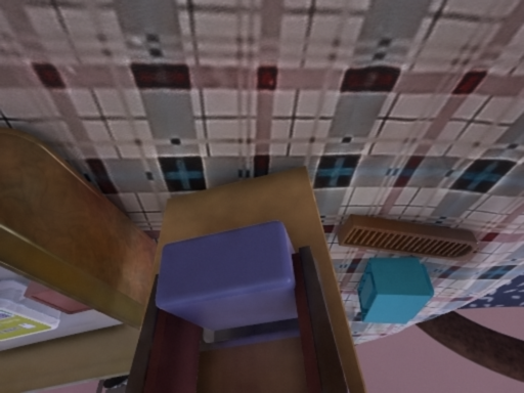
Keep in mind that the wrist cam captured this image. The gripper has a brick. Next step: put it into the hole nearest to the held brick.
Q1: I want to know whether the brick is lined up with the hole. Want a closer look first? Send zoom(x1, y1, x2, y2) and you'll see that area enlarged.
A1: zoom(110, 173, 330, 393)
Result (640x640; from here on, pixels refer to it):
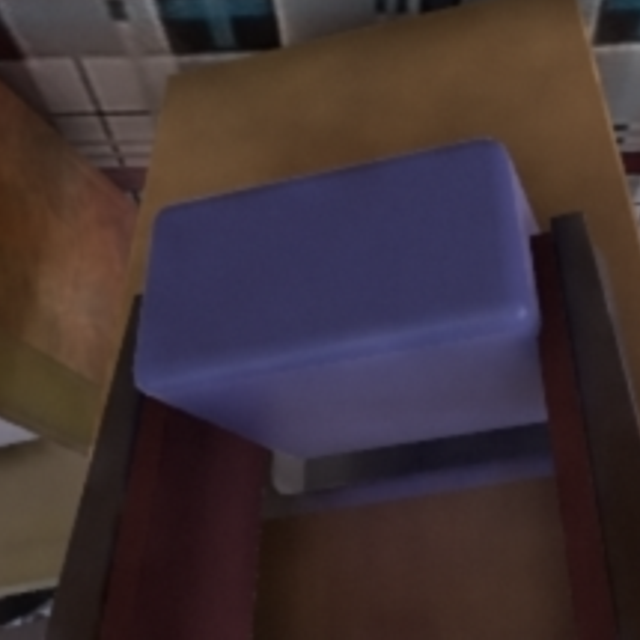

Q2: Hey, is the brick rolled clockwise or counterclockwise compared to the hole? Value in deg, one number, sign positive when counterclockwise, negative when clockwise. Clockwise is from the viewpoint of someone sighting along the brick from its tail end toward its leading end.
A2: -1

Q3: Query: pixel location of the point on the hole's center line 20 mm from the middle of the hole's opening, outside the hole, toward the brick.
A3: [384, 312]

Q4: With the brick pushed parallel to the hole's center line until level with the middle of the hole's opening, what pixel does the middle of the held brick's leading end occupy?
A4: [432, 370]

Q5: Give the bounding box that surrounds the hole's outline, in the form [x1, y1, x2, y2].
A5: [270, 260, 608, 497]

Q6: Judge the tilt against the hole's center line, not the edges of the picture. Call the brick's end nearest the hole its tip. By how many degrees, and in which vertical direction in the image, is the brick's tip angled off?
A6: 6° up

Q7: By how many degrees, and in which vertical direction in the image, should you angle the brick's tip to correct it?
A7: 6° down

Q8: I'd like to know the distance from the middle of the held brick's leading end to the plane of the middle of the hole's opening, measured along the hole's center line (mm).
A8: 2

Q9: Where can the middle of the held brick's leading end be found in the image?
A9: [427, 364]

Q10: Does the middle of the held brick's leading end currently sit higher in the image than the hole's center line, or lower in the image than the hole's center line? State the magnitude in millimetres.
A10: 0 mm

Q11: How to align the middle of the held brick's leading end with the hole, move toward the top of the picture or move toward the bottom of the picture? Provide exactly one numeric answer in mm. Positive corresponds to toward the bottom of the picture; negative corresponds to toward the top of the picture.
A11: 0

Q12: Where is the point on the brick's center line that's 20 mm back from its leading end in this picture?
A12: [381, 319]

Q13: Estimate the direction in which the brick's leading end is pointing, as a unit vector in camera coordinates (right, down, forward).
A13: [0.25, 0.55, 0.80]

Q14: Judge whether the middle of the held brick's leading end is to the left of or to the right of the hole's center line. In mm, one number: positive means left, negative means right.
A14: -1

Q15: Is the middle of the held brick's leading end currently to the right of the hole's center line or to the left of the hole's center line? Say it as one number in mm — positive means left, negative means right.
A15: -1

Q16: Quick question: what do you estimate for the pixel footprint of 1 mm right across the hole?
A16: 7.1

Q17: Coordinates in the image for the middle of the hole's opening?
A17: [428, 373]
